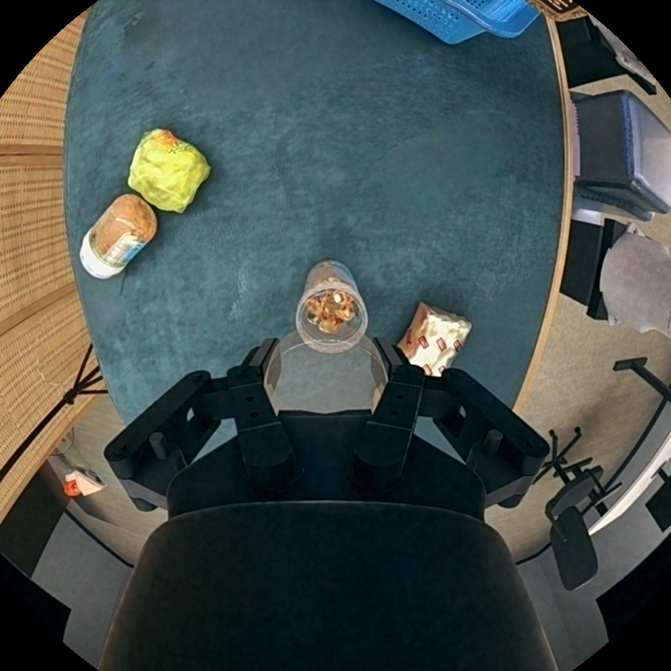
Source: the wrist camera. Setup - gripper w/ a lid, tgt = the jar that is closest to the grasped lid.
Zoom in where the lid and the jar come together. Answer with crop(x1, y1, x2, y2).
crop(170, 170, 440, 440)
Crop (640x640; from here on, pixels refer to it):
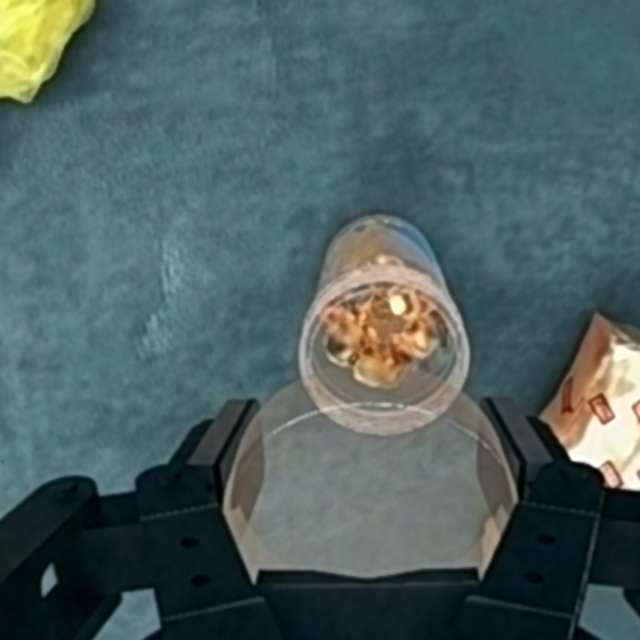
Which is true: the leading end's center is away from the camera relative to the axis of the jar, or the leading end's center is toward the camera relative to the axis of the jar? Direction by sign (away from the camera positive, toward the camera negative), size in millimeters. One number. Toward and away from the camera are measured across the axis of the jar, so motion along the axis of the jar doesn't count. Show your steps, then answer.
Leading end at x=370, y=487, jar at x=384, y=360
Gap along the axis ≈ 86.3 mm
Pushed straight on, it lands at x=369, y=334
Its miss has a component of 26.5 px toward the camera
Scale that way ≈ 2.92 px/mm
Offset = 26.5 / 2.92 = 9.1 mm
So: -9.1
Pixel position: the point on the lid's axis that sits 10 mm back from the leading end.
x=370, y=517
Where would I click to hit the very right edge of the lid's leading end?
x=505, y=482
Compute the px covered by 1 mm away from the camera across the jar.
2.9
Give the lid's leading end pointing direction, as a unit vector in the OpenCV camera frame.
[-0.04, -0.44, 0.90]
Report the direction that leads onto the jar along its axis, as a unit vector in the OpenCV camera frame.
[-0.03, -0.43, 0.90]
